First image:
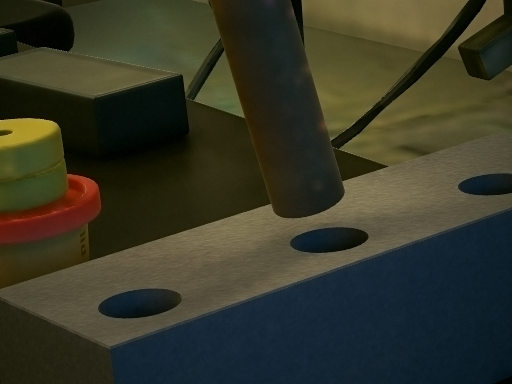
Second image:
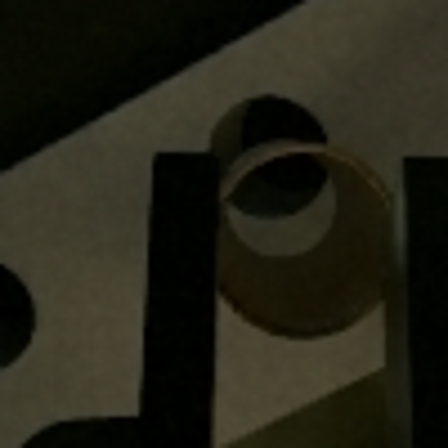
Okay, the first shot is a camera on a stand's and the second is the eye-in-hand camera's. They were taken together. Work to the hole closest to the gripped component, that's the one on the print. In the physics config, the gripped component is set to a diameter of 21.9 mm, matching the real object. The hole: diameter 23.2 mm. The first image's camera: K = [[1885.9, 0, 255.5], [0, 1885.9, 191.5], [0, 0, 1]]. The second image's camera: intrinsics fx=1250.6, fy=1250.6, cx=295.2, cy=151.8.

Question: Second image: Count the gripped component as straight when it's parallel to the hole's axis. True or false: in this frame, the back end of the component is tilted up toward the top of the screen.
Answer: True
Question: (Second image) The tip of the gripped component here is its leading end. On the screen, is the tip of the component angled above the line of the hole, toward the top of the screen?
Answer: No
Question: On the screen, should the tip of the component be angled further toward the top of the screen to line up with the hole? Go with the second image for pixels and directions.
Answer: Yes
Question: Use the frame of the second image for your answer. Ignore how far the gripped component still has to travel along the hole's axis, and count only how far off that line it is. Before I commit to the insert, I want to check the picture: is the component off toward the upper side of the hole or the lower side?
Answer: It's off toward the lower side in the picture.
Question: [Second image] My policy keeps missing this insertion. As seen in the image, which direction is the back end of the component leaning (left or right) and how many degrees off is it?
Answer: Right, 10 degrees
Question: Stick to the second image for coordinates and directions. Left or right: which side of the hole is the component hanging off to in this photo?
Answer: right
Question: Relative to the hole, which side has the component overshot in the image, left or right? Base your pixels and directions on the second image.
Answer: Right
